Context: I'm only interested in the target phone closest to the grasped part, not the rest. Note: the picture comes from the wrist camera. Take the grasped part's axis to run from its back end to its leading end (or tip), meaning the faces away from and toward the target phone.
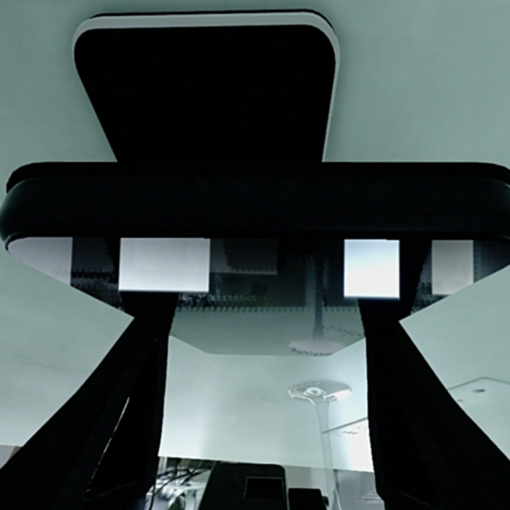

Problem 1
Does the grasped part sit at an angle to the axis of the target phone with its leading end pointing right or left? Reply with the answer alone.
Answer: left
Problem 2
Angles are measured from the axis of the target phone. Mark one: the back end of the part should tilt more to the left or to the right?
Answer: left
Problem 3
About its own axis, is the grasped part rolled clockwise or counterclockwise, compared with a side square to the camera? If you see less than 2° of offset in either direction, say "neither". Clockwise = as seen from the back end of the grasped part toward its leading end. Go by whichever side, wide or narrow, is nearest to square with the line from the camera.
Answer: neither
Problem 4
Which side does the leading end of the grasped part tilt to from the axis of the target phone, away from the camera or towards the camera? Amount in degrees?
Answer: towards, 19°
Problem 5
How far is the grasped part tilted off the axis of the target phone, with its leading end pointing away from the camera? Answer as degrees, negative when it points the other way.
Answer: -19
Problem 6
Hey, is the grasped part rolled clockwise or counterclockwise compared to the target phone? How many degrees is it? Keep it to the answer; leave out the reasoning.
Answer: 0°
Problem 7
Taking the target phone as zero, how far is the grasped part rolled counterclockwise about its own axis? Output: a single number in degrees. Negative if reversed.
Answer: 0
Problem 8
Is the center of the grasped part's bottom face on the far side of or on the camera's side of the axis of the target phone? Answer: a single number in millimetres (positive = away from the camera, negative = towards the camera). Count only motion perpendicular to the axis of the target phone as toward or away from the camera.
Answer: +3.5
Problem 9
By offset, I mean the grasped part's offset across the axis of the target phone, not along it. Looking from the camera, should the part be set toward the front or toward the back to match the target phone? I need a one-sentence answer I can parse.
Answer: It should be set toward the front.
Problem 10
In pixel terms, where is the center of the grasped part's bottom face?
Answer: (266, 308)
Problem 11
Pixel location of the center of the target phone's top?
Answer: (232, 252)
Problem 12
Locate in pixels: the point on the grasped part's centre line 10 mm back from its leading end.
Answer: (266, 333)
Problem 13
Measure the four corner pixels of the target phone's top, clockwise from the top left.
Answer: (55, 27), (344, 21), (297, 334), (193, 333)
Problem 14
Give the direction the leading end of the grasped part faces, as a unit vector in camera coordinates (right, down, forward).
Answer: [0.02, -0.93, 0.36]
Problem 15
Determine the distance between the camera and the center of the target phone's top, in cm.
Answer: 12.2 cm
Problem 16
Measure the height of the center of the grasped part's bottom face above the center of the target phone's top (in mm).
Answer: 26.5 mm
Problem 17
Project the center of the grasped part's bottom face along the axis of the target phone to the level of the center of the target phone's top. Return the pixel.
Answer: (267, 261)
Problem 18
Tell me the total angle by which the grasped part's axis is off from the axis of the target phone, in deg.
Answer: 19°
